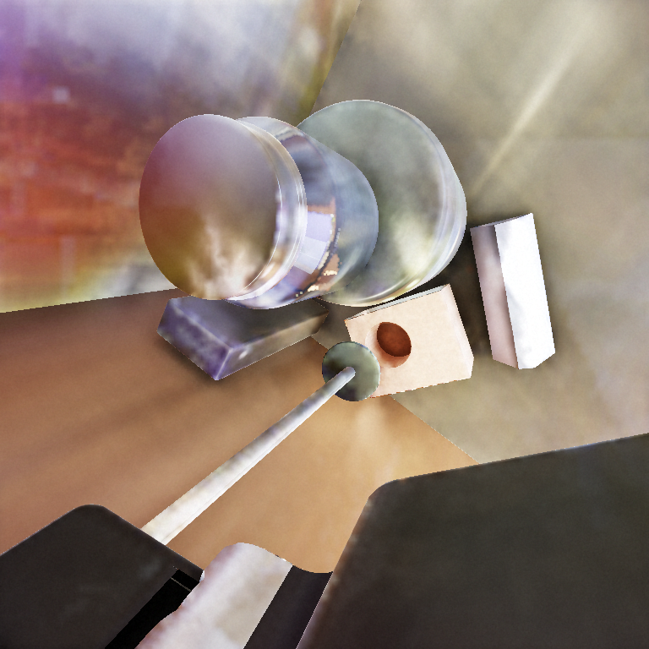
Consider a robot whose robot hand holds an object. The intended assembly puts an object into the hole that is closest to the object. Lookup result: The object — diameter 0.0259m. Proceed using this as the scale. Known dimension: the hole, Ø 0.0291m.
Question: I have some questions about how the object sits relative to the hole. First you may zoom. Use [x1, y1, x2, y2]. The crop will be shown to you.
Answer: [230, 270, 490, 530]
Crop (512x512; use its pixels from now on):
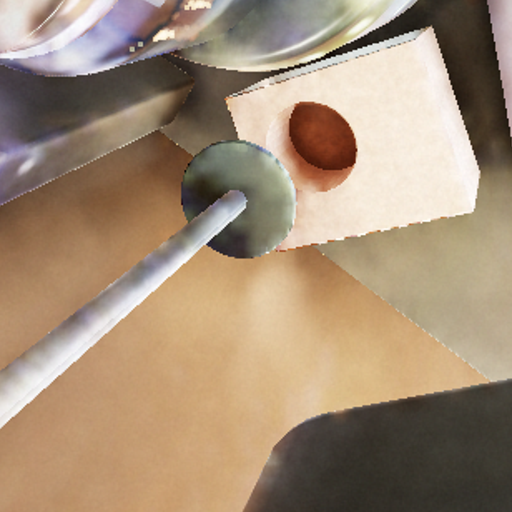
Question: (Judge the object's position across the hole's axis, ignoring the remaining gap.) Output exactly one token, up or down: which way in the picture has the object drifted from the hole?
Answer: up
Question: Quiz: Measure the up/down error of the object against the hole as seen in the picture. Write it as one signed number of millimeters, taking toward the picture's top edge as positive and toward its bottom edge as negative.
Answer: +7.7 mm
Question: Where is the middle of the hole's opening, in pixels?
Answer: (310, 147)
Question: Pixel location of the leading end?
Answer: (238, 198)
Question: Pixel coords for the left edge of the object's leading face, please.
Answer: (183, 190)
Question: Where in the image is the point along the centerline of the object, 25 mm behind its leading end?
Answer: (193, 235)
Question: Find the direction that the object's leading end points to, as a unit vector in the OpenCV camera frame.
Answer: [0.40, -0.17, 0.90]
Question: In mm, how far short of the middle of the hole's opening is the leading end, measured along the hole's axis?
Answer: 79.1 mm
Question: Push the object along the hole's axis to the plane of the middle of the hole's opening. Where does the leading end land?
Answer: (322, 124)
